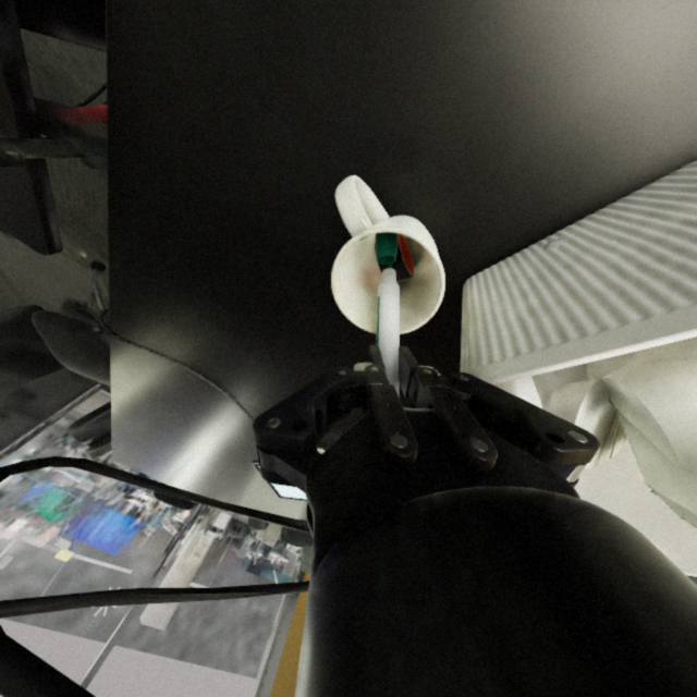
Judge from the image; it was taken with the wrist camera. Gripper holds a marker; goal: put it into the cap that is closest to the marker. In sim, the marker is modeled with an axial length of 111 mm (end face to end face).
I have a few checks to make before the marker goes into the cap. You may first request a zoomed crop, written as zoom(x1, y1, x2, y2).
zoom(340, 210, 450, 320)
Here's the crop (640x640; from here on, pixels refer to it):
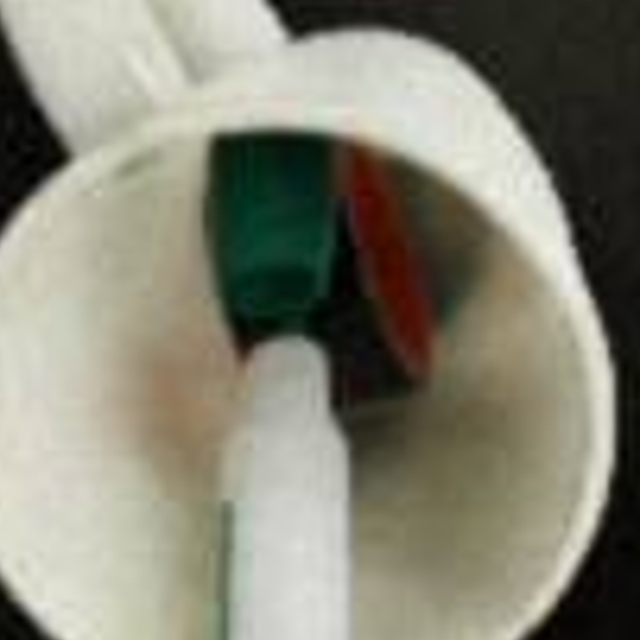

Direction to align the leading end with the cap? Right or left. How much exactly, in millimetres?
2.5 mm left

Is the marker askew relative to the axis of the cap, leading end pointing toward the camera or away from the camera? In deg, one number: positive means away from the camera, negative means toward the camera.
6

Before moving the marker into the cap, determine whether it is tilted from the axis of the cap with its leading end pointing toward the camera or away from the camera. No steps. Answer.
away

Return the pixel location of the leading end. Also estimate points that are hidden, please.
(287, 314)

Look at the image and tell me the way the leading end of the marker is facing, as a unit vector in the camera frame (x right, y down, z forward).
[0.06, -0.97, 0.22]

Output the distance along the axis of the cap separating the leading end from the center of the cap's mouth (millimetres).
3.0

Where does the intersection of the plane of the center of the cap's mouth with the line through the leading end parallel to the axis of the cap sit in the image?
(287, 294)

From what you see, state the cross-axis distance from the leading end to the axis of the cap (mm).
3.0
